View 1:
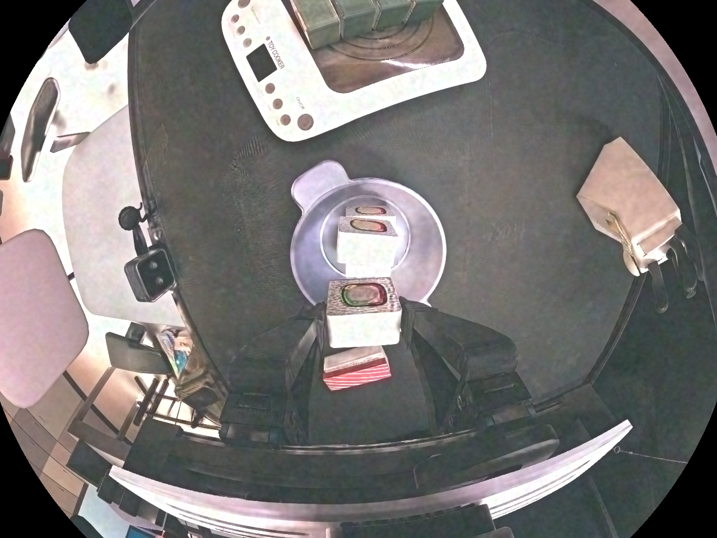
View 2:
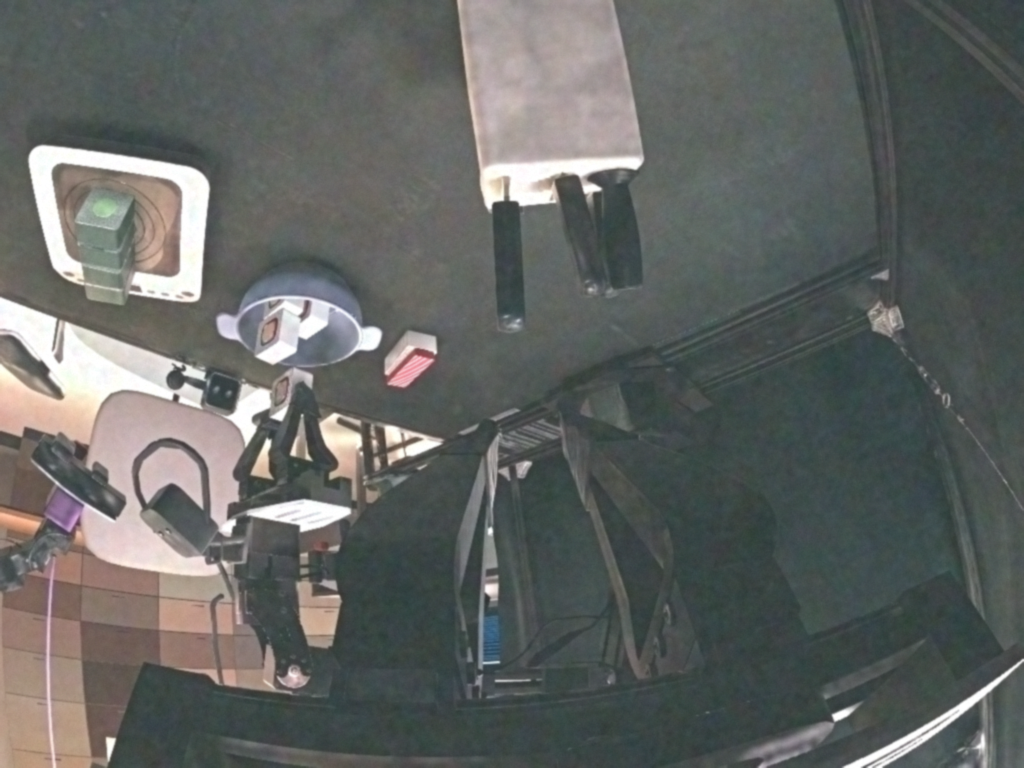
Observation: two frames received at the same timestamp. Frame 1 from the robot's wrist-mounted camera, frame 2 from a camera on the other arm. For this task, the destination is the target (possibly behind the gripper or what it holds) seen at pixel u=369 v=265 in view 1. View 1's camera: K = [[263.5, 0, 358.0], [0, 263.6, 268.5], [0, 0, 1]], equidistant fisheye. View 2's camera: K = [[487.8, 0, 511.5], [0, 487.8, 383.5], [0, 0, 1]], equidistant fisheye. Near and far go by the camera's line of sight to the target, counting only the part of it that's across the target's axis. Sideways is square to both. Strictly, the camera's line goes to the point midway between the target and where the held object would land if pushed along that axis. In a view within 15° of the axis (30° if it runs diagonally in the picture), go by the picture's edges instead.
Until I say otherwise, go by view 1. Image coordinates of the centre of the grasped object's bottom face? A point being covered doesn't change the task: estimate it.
(360, 293)

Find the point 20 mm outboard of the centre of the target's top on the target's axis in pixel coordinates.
(371, 277)

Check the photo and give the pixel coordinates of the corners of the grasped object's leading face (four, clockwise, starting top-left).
(330, 279), (390, 276), (389, 305), (332, 308)

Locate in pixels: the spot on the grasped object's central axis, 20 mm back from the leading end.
(363, 311)

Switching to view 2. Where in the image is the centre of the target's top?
(307, 328)

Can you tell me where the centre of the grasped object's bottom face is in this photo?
(292, 376)

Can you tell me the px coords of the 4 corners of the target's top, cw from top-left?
(287, 332), (309, 316), (327, 324), (305, 340)

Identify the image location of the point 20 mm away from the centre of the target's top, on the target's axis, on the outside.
(305, 346)

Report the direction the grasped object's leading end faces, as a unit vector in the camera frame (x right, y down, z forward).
[-0.11, -0.89, 0.44]

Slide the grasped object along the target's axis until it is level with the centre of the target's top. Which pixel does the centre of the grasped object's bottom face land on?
(297, 331)

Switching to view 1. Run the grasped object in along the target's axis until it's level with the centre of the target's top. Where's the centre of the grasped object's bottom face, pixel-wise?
(356, 260)

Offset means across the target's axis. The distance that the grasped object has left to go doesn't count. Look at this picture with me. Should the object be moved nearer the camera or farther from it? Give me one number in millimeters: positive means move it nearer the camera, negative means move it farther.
-6 mm

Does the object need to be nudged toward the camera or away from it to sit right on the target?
Away from it

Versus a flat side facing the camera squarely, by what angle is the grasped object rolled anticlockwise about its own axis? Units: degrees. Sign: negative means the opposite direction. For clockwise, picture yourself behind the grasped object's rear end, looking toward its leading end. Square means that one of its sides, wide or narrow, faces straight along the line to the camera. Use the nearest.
-5
